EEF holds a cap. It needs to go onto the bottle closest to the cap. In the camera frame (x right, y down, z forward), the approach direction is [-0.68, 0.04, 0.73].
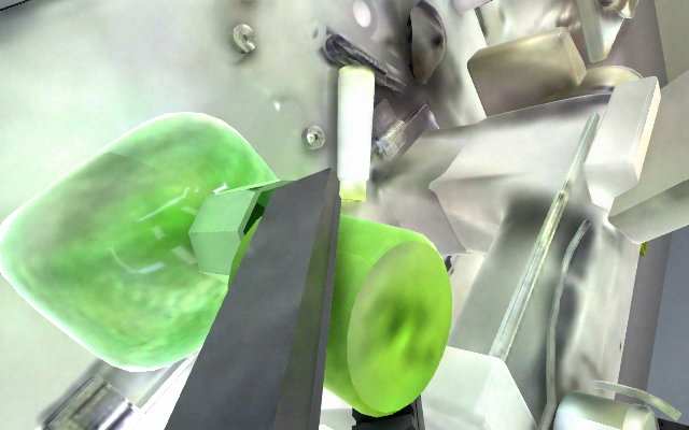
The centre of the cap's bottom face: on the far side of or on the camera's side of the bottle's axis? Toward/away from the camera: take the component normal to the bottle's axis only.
Camera's side

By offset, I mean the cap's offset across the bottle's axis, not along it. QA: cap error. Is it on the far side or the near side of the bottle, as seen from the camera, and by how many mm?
Near side, 3.4 mm

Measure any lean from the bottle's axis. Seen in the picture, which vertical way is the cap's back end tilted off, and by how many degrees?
Down, 6°

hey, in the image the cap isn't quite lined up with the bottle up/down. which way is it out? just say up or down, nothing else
down

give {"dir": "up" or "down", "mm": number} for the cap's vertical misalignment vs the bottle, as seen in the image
{"dir": "down", "mm": 10.3}

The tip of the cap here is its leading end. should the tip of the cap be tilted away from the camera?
yes

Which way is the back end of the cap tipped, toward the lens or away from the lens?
Away from the lens

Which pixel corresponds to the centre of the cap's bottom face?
(296, 277)

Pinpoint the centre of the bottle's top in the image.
(292, 235)

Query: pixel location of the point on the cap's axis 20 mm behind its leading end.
(356, 295)

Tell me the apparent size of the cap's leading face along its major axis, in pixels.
161

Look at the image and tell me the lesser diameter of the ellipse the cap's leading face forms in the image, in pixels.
121

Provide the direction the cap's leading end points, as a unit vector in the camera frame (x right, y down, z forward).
[-0.70, -0.07, 0.71]

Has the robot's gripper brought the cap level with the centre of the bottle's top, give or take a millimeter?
No

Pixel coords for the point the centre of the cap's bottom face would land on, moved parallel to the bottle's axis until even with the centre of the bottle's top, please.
(278, 275)

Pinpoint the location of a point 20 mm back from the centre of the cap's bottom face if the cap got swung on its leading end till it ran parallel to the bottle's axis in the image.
(355, 284)
